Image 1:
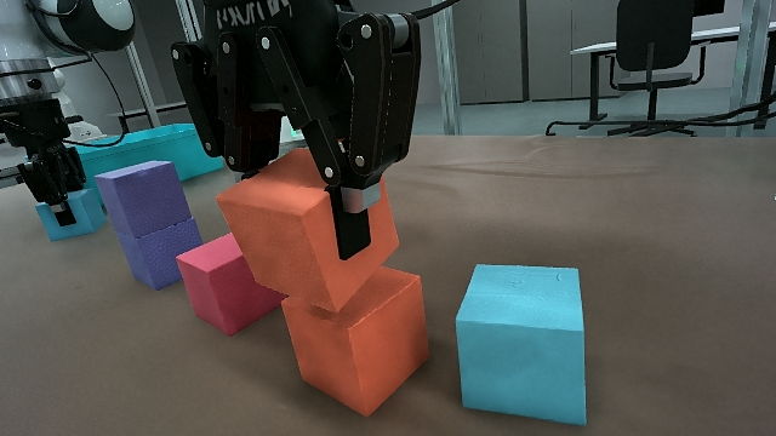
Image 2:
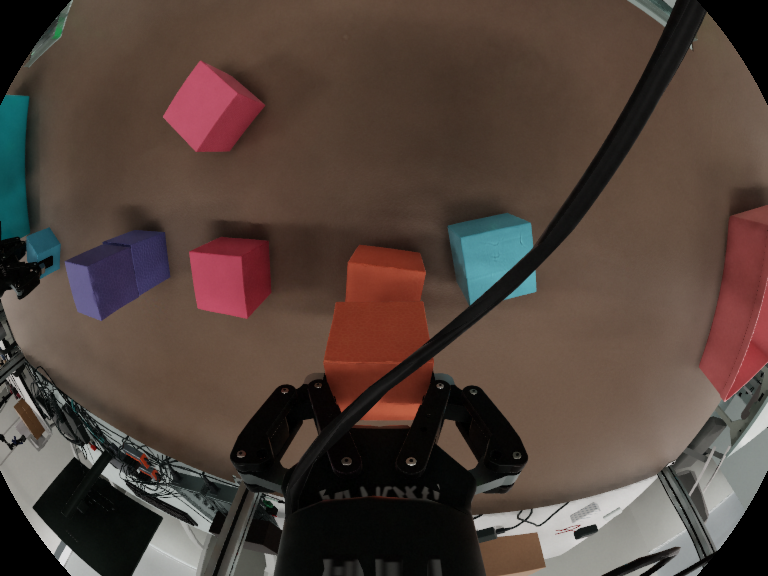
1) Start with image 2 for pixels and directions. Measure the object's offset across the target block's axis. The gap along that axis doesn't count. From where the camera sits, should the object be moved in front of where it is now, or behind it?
in front
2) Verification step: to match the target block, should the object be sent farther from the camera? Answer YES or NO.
NO
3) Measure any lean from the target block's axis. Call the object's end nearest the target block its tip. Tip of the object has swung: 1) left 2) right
1
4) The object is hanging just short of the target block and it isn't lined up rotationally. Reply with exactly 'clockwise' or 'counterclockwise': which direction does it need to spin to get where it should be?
clockwise
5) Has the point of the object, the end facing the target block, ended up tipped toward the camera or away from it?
Toward the camera
